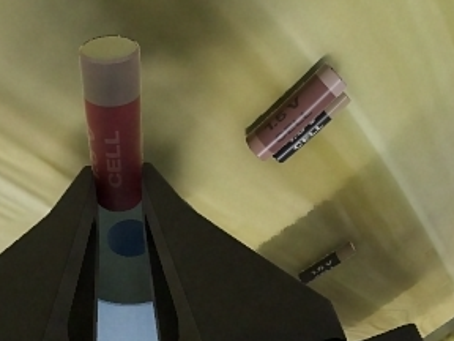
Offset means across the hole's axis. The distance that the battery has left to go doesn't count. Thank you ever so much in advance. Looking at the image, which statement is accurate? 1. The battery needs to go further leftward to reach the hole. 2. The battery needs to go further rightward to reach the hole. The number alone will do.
2

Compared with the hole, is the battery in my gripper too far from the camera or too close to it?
It's too close to the camera.
